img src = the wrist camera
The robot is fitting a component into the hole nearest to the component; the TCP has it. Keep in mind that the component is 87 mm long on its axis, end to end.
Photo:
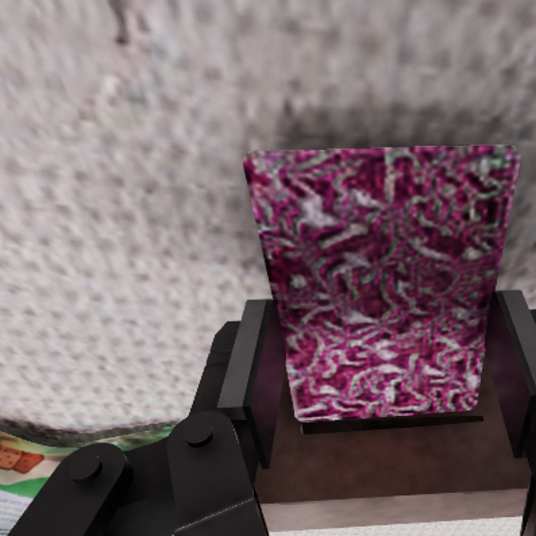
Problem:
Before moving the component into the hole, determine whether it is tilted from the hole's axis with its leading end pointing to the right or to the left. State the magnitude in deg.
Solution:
3 deg right
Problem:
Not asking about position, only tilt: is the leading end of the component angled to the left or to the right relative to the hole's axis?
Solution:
Right
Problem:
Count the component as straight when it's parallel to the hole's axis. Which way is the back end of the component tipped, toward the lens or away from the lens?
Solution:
Away from the lens
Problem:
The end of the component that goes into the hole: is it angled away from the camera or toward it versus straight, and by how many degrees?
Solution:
Toward the camera, 9°
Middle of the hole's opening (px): [393, 424]
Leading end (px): [386, 416]
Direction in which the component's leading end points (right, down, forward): [0.01, 0.75, 0.66]
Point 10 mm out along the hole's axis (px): [394, 409]
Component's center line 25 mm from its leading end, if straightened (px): [389, 371]
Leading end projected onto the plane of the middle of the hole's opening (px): [386, 424]
